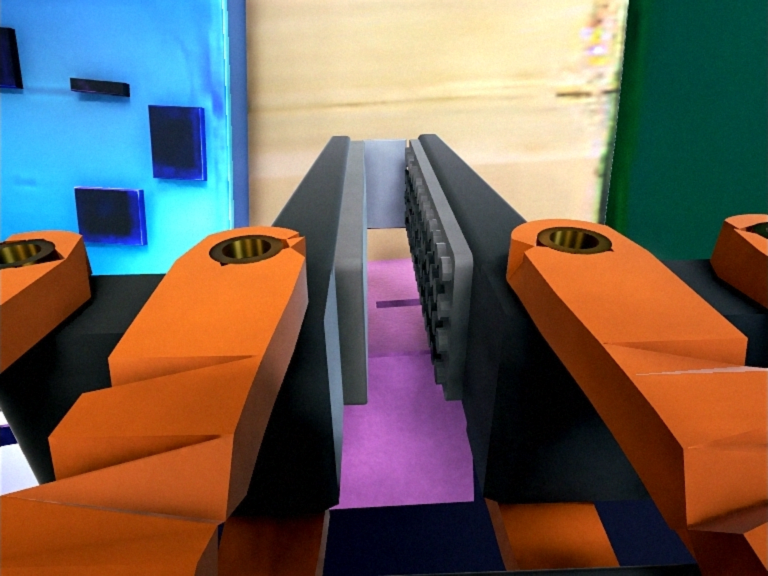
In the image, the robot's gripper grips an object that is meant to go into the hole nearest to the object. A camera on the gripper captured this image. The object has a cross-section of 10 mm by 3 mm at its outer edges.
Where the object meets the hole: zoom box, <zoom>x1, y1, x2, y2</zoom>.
<zoom>210, 50, 510, 350</zoom>
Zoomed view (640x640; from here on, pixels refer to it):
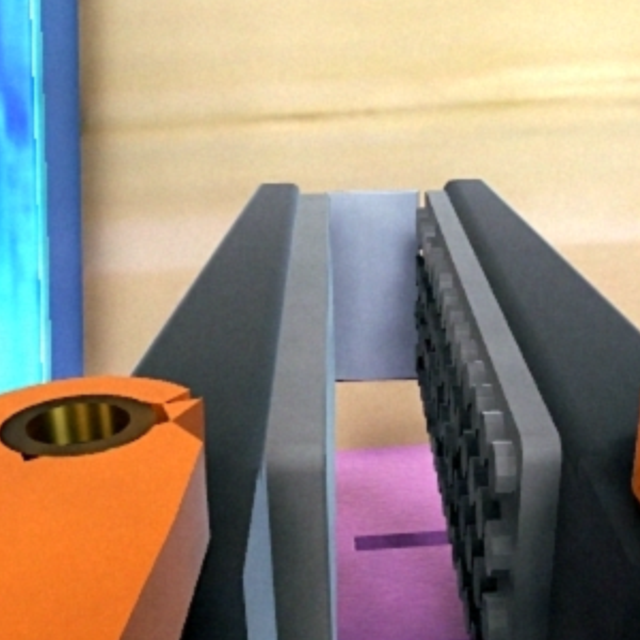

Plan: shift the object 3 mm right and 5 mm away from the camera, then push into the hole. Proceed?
No. Swing the object's tail end 3° left, pivoting on its leading end. Roll it 3° clockwise, as seen from its tail end. Then make that move, and slide it straight in.

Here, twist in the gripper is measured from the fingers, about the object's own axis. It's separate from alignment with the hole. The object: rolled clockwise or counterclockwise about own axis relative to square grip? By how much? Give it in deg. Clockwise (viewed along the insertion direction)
1° counterclockwise

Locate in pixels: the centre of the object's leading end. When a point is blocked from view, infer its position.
(374, 379)

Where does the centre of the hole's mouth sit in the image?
(408, 540)

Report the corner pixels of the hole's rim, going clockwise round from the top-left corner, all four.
(353, 536), (461, 529), (465, 543), (352, 551)

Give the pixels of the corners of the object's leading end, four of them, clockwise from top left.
(329, 378), (418, 376), (420, 380), (329, 382)

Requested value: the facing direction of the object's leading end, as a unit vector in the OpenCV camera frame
[0.02, 0.97, 0.24]

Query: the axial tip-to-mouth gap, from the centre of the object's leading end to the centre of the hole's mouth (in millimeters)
20

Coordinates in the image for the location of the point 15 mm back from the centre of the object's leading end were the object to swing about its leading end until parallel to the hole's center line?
(364, 240)

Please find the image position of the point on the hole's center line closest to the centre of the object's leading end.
(396, 372)

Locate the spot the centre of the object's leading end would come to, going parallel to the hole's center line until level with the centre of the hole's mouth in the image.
(387, 553)
